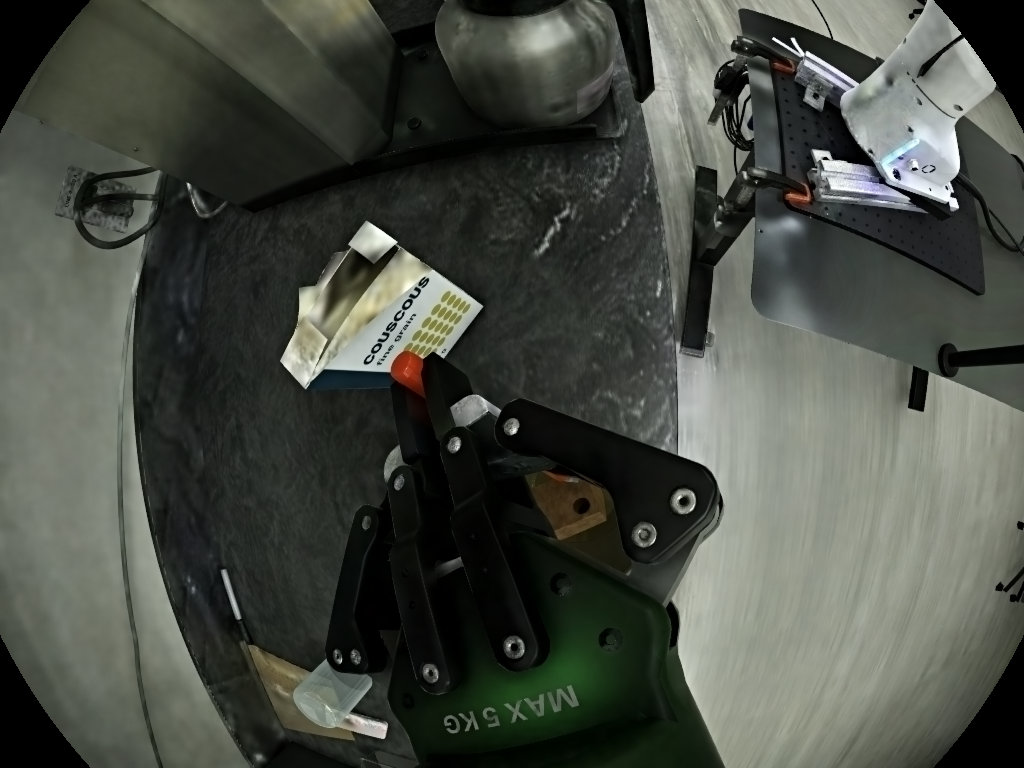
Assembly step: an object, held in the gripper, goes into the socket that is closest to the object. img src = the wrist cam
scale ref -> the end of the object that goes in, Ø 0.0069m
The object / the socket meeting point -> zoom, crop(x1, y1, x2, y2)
crop(530, 450, 630, 550)
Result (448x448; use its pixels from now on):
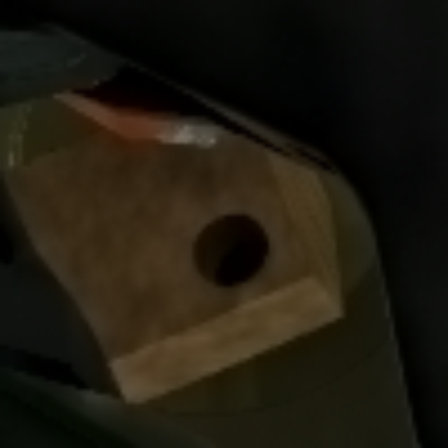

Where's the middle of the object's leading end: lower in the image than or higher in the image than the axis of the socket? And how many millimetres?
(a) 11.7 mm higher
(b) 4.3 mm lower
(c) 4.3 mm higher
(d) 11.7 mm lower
c

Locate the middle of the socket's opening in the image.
x=230, y=249

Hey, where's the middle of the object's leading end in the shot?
x=218, y=142

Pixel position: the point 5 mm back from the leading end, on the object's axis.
x=203, y=133

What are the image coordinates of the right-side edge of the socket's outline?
x=268, y=241

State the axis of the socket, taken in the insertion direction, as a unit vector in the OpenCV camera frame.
[0.42, 0.59, 0.69]

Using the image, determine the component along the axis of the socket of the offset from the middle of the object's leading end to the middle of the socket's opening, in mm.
28.6

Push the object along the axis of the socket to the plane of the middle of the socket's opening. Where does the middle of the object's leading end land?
x=271, y=215

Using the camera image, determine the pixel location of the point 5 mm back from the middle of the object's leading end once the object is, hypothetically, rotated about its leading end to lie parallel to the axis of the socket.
x=208, y=128

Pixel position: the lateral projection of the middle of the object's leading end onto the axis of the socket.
x=174, y=180
